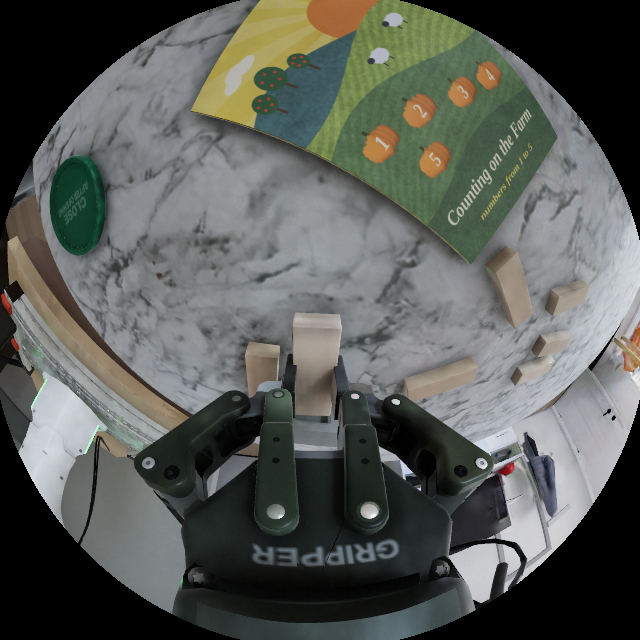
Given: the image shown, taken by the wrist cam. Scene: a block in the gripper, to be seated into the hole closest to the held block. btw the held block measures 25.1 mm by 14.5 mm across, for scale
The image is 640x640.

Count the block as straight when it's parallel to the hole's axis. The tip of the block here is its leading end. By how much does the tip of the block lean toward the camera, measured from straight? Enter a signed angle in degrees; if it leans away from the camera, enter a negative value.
3°
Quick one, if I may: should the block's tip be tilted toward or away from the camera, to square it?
Away
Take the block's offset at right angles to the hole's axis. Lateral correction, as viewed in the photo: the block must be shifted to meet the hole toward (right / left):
Right
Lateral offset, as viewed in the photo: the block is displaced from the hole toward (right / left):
Left
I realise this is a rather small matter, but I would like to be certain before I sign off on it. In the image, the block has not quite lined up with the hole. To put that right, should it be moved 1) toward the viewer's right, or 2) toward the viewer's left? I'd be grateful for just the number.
1
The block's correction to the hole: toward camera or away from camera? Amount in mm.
Away from camera, 7 mm.
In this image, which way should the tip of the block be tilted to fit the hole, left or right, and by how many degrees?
Left, 9 degrees
